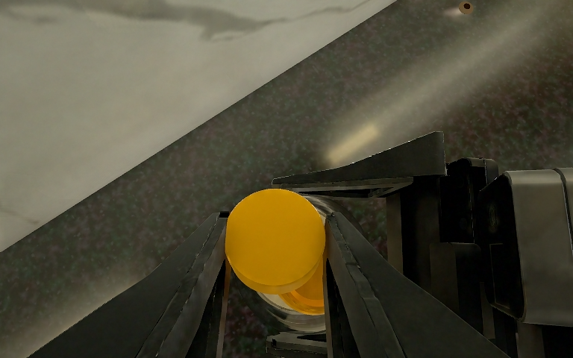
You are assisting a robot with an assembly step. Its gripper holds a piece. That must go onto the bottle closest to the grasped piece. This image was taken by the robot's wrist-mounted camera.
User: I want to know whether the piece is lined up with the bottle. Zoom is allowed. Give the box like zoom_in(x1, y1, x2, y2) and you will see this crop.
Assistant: zoom_in(180, 68, 470, 358)
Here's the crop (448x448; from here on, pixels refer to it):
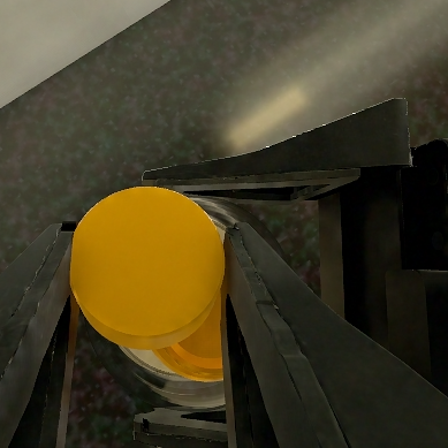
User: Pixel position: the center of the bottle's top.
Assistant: (213, 313)
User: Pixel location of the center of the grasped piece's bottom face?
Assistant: (146, 274)
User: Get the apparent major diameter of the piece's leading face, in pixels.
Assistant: 144 px
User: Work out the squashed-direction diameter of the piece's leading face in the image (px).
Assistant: 141 px
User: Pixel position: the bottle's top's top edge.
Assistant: (211, 252)
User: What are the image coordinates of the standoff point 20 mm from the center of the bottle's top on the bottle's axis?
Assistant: (225, 321)
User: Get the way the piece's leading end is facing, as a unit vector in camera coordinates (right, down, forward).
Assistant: [-0.02, 0.45, 0.89]
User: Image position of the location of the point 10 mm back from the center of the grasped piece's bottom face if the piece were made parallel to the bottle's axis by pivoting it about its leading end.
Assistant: (145, 274)
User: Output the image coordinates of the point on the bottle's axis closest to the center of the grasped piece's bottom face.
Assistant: (215, 315)
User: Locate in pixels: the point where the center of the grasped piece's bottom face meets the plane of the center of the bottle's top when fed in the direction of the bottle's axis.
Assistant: (147, 274)
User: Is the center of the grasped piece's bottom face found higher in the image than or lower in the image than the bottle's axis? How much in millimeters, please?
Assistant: higher, 7.9 mm
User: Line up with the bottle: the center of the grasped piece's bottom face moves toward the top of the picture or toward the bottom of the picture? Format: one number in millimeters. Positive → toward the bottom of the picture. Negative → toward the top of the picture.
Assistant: 7.9
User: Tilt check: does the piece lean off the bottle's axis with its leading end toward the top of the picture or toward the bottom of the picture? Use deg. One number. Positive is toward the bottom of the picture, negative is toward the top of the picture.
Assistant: 14.7
